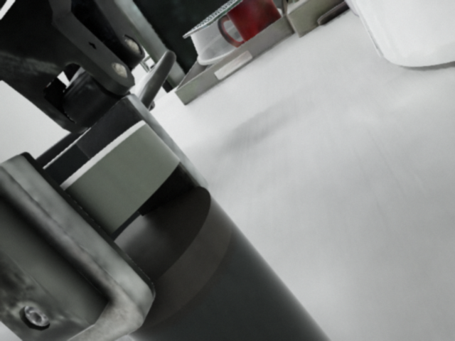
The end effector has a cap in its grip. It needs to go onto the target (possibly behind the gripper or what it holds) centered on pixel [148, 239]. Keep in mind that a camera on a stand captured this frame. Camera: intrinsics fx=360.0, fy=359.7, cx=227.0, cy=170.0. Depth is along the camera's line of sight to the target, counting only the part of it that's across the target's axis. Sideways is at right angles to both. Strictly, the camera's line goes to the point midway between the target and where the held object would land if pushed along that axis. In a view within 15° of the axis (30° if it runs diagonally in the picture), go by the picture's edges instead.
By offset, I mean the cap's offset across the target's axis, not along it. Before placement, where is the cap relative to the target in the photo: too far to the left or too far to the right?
It's too far to the left.
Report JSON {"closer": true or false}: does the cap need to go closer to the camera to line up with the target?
{"closer": false}
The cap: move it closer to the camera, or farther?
Farther
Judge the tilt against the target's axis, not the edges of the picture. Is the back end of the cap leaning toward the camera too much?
No
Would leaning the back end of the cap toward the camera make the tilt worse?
No
